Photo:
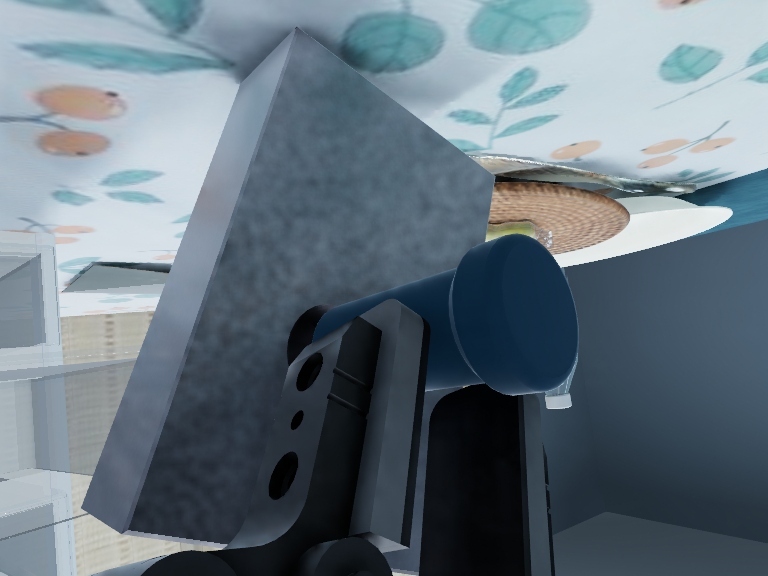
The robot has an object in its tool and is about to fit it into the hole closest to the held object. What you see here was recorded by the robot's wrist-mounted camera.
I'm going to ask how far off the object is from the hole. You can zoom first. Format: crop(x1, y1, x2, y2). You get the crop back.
crop(210, 140, 630, 560)
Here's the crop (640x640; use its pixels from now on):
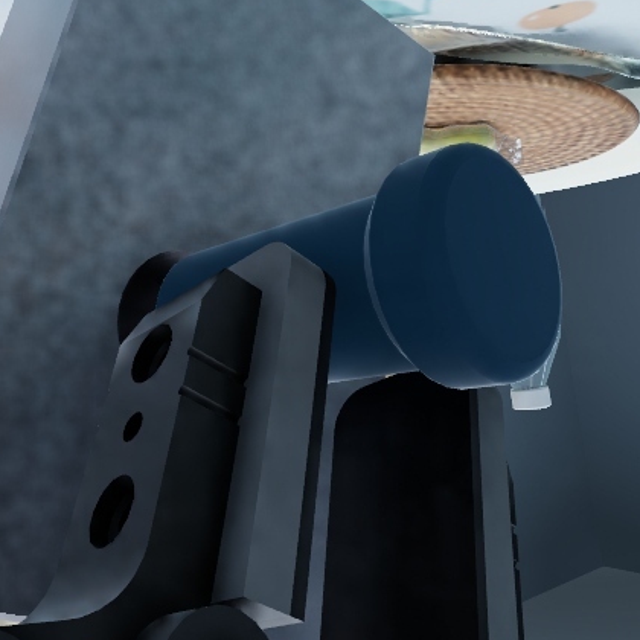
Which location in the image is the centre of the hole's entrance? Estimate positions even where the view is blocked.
(184, 324)
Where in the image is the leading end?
(212, 323)
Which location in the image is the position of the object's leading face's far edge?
(264, 317)
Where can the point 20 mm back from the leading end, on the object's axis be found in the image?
(312, 300)
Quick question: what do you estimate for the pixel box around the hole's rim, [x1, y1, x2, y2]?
[117, 250, 243, 401]
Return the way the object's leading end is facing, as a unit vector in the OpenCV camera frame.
[-0.69, 0.23, 0.68]
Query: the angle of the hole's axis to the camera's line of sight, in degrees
34
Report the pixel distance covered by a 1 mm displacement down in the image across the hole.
6.6
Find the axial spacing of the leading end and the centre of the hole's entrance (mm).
7.0
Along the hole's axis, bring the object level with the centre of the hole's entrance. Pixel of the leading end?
(186, 327)
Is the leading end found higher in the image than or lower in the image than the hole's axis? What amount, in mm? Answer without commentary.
0.4 mm lower
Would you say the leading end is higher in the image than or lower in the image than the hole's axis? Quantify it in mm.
0.4 mm lower
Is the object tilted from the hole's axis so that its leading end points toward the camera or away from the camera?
Toward
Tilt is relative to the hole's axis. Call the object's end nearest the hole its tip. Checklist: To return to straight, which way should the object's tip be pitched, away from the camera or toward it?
The tip should be pitched 6° away from the camera.
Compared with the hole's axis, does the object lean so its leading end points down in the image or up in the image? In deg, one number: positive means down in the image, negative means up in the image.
+4
